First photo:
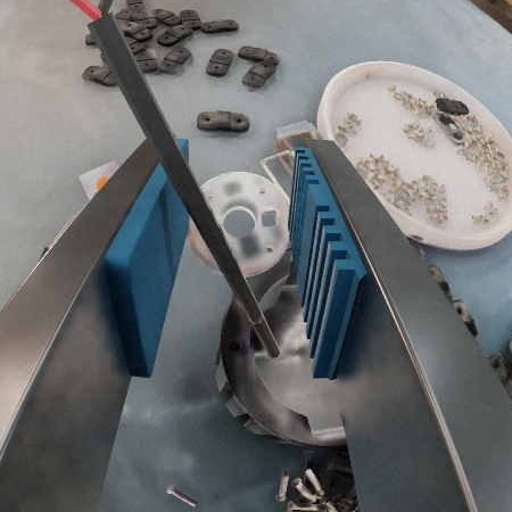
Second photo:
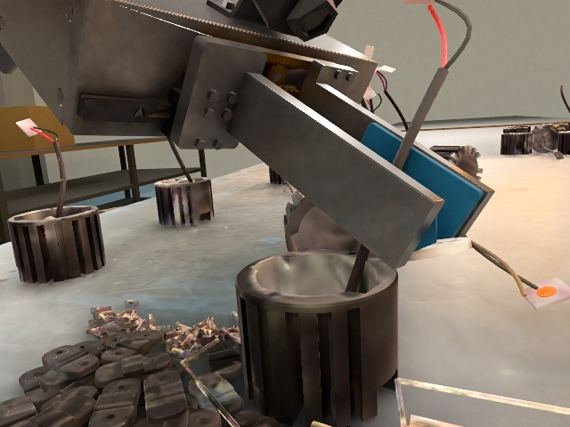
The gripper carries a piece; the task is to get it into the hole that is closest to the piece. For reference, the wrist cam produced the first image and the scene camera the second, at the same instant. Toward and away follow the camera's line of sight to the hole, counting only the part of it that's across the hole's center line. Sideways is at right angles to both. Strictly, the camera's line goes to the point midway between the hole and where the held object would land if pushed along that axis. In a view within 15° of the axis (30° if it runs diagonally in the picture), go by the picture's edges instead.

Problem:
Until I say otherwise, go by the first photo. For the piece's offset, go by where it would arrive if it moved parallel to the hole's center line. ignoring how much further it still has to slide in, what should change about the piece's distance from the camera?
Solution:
make it closer

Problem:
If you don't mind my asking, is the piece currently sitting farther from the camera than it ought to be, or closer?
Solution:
farther

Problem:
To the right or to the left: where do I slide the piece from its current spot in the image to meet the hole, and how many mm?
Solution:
To the right, 32.1 mm

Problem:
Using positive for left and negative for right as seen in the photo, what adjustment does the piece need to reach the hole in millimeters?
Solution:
-32.1 mm

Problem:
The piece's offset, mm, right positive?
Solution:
-32.1 mm

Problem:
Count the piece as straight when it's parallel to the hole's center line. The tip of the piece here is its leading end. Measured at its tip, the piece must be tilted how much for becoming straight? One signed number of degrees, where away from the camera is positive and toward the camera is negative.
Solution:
-15°

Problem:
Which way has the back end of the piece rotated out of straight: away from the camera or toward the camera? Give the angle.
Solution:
Toward the camera, 15°
